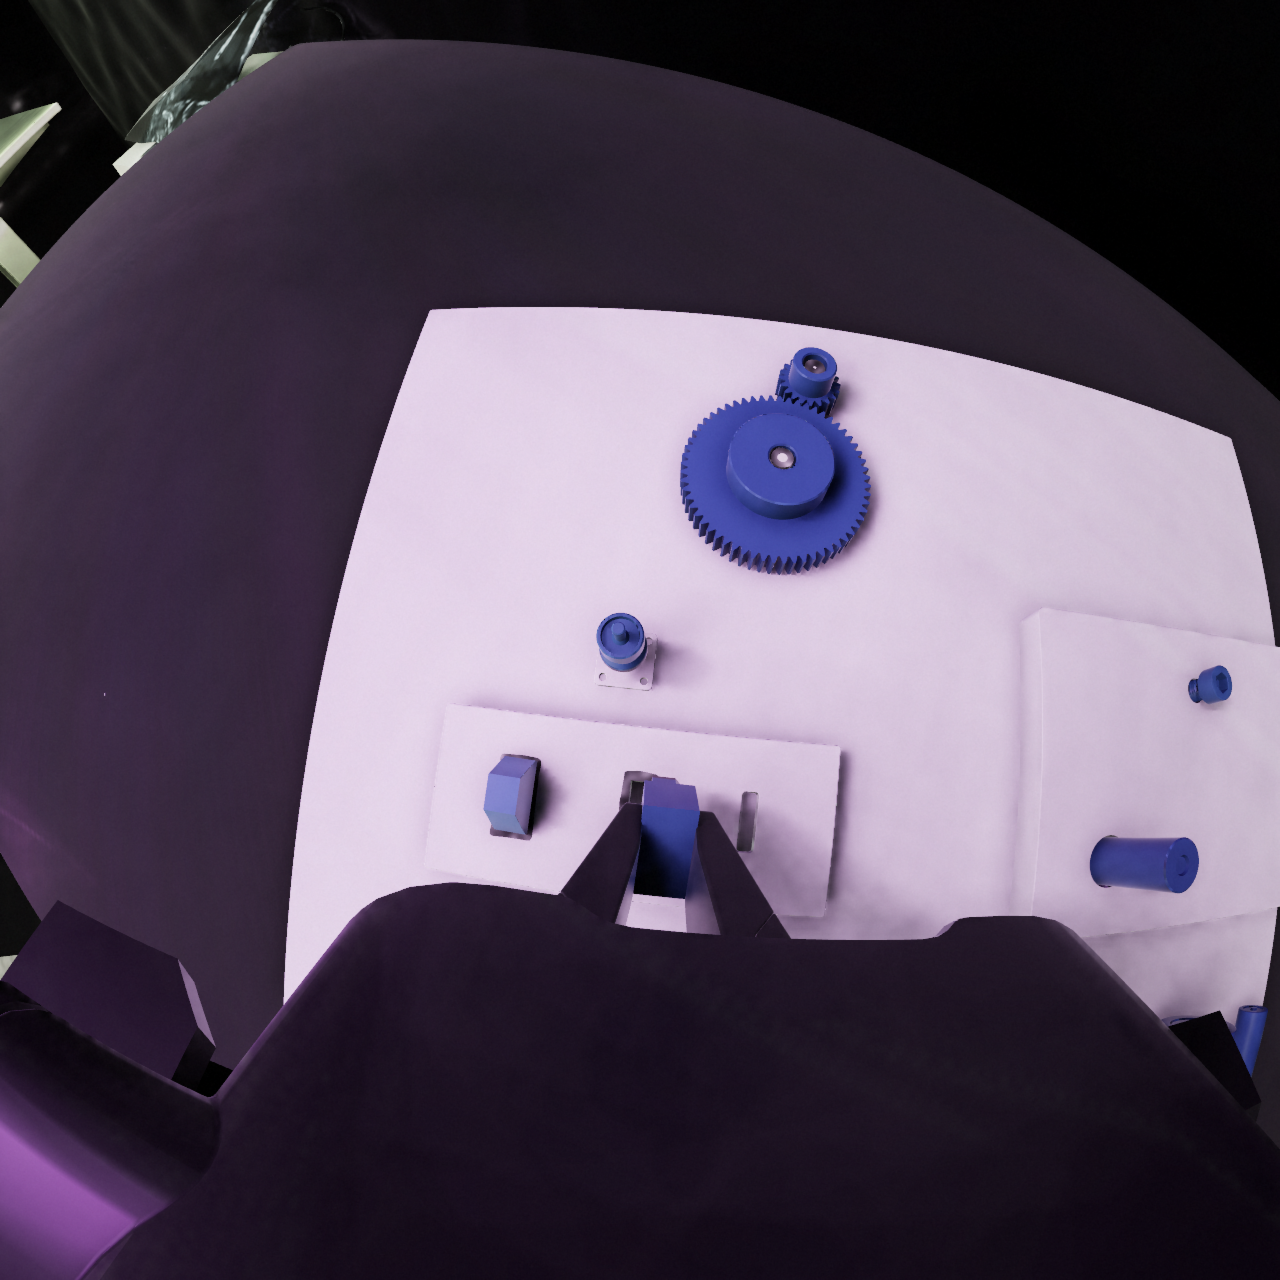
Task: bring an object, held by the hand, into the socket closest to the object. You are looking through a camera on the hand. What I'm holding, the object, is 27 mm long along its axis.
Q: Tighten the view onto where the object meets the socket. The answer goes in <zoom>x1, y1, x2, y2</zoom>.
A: <zoom>570, 720, 730, 880</zoom>
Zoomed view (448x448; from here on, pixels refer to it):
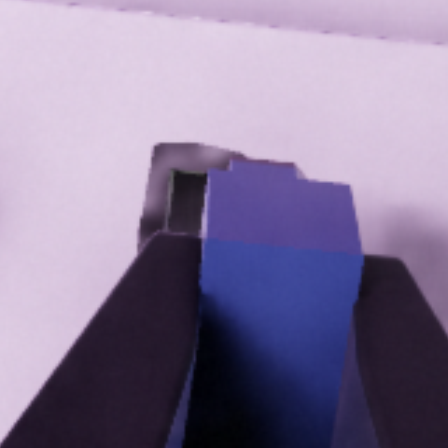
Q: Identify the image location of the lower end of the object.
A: (262, 247)
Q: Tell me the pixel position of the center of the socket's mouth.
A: (207, 263)
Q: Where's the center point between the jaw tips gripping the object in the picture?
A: (255, 288)
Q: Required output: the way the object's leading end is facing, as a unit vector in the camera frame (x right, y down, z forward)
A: [0.02, -0.11, 0.99]
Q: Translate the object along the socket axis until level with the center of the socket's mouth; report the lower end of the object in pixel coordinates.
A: (263, 246)
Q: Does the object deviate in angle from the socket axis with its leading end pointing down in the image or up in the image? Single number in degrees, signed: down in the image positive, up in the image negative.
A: -21
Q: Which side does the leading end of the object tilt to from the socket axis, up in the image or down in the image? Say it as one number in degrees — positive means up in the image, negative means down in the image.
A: 21
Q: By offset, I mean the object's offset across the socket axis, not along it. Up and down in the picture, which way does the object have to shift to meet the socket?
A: Down
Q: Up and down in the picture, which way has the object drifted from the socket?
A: Up
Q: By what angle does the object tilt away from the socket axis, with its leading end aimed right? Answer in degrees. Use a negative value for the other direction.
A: -1
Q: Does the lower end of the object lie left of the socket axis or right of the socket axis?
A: Right
